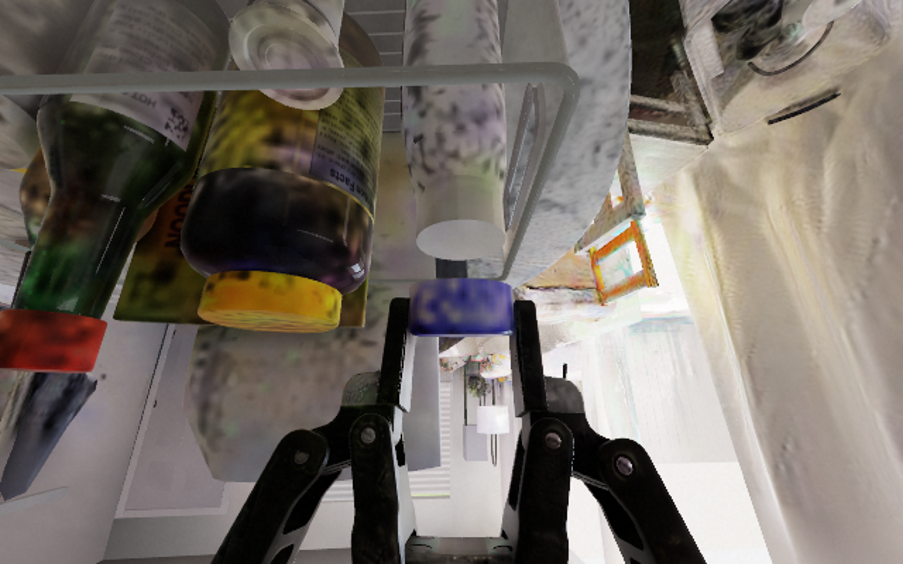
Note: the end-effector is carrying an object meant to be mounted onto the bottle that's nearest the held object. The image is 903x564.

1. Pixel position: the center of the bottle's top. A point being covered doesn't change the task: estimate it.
(460, 242)
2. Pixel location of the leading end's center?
(460, 288)
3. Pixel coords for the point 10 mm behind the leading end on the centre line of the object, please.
(460, 314)
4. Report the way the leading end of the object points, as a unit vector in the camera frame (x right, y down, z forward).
[0.00, -0.98, 0.19]
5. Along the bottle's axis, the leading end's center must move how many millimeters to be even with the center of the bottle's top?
18.7 mm
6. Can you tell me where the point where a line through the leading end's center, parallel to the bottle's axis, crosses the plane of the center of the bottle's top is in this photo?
(460, 242)
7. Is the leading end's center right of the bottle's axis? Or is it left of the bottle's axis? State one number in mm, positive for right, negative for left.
-0.1
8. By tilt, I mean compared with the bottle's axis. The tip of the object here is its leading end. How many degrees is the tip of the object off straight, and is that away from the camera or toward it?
8.0°, toward the camera
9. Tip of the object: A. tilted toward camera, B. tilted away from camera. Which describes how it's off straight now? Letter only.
A
